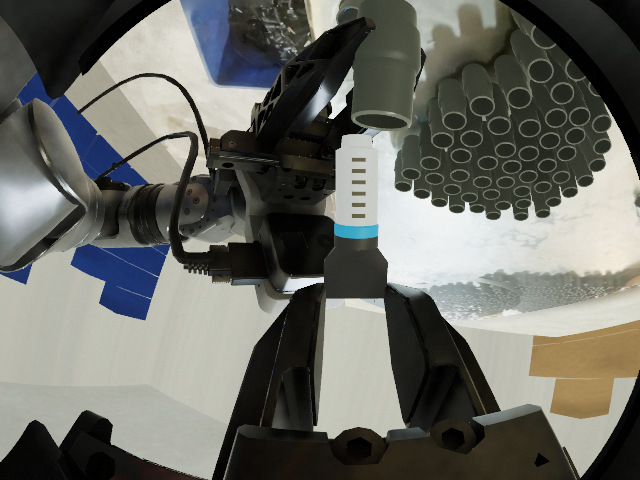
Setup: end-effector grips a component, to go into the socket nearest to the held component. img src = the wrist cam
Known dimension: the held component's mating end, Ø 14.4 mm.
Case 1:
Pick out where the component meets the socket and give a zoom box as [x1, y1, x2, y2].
[220, 110, 450, 340]
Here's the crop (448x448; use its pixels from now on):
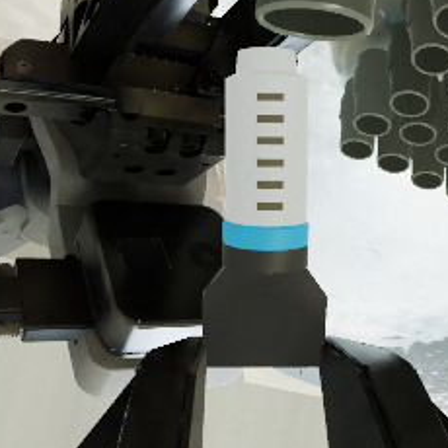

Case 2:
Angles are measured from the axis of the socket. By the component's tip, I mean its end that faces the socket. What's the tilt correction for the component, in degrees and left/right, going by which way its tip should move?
6° right

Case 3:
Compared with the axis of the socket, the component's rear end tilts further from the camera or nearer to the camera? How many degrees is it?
5° further
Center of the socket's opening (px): x=313, y=25
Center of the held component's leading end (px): x=266, y=51
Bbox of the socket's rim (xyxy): [262, 8, 365, 39]
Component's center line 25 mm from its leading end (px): x=266, y=191
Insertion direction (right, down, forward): [0.10, -0.98, -0.15]
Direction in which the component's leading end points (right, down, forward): [-0.01, -0.98, -0.22]
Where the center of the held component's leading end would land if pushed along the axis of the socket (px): x=269, y=20
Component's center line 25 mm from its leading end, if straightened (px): x=252, y=191
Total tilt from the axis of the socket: 7°
